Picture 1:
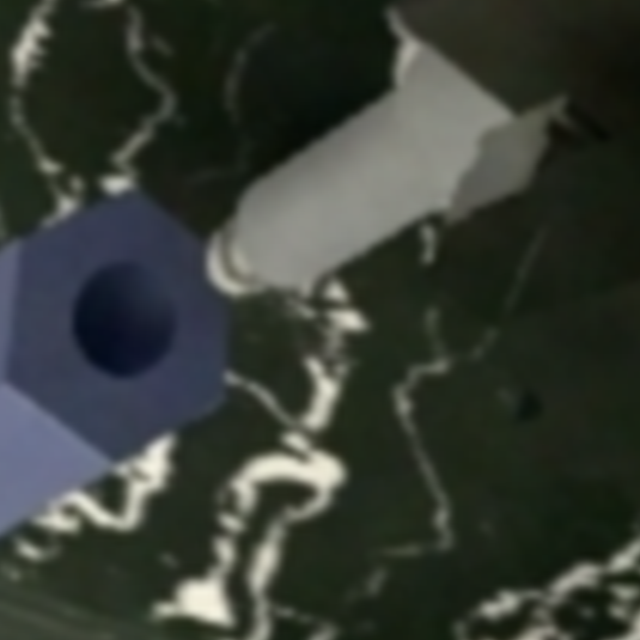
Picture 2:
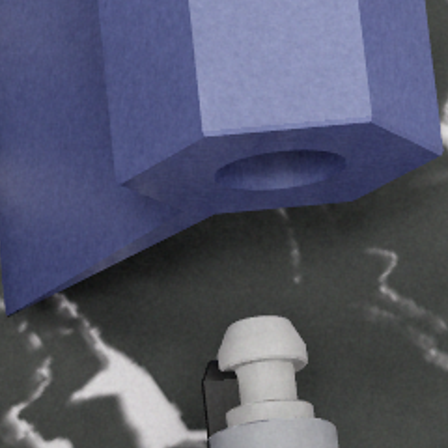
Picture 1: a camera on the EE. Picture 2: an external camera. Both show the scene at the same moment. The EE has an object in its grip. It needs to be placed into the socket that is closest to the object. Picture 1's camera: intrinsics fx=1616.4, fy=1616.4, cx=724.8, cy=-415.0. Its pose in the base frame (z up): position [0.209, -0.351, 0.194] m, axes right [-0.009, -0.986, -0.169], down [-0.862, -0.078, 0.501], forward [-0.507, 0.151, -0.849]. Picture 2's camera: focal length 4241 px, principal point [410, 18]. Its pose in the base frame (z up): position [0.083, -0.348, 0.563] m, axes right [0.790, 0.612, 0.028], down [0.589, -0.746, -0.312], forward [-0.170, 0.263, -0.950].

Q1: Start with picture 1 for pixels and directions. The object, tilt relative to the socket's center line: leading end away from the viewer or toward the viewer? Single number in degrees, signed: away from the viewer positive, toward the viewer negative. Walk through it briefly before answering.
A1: If it were straight, the object would be seen about 36° from end-on
It's seen about 36° from end-on
Its tail end leans 36 - 36 = 0°
Final answer: 0
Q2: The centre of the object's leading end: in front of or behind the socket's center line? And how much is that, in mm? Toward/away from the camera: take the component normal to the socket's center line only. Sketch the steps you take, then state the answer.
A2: Picture 1: leading end at [230, 265], socket at [125, 318]
Picture 2: leading end at [258, 323], socket at [280, 170]
Let g be the gap along the axis, d the offset away from picture 1's camera, and s the offset downward in picture 1
s ≈ 1.7 mm
In picture 1 it looks 15.4 mm out along the axis: 0.55 g + 0.84 d = 15.4
In picture 2 it looks 18.6 mm out along the axis: 0.96 g + 0.24 d - 0.14 s = 18.6
Solving: g = 18.0 mm, d = 6.6 mm
Final answer: 6.6 mm behind
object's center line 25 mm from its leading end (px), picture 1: [327, 204]
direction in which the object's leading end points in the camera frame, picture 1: [-0.69, 0.54, 0.48]
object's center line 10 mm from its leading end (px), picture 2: [267, 402]
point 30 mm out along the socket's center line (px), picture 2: [307, 405]
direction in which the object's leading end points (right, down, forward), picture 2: [-0.12, -0.94, 0.32]
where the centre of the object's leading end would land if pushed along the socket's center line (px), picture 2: [243, 185]
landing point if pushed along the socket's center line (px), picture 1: [165, 306]
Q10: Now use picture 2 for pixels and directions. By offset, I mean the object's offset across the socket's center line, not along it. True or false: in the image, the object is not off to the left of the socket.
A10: False
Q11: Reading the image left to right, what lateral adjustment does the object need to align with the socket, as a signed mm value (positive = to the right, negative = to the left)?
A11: +4.8 mm
